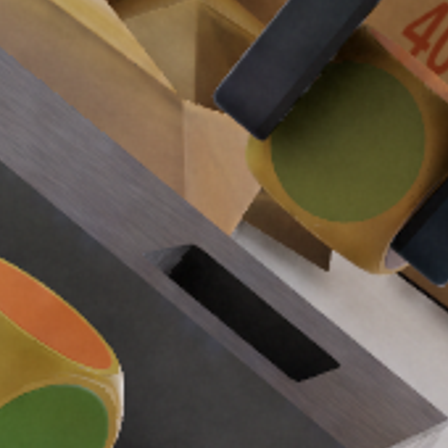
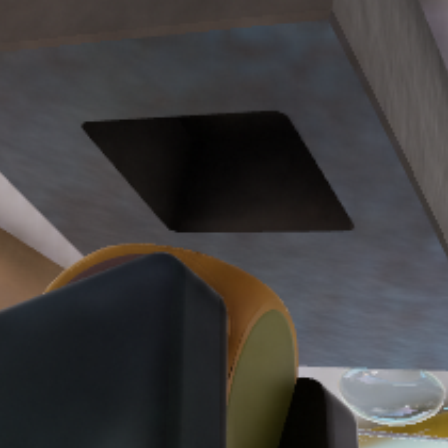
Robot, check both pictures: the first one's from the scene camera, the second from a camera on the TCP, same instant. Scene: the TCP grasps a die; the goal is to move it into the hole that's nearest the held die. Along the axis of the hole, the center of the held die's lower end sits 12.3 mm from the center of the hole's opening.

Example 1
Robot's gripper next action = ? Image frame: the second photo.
Swing the die's rear end 4° right, pivoting on its leading end. Turn it 6° counterclockwise, as seen from its rear end. Then push it straight in.
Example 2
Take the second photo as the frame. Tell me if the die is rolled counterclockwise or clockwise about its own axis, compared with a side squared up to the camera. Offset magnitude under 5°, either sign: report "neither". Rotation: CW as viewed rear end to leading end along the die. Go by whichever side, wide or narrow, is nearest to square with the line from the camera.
counterclockwise
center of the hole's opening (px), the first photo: [243, 311]
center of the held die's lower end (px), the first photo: [313, 220]
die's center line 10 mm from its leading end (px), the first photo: [374, 147]
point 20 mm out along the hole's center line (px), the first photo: [358, 162]
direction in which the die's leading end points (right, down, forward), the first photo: [-0.64, 0.75, 0.15]
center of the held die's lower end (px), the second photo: [191, 292]
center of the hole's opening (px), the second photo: [221, 178]
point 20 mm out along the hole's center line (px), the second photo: [172, 370]
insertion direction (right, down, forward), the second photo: [0.23, -0.82, 0.52]
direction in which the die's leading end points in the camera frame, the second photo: [0.29, -0.81, 0.52]
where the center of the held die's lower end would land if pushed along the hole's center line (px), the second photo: [220, 178]
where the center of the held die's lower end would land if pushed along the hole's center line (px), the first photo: [243, 310]
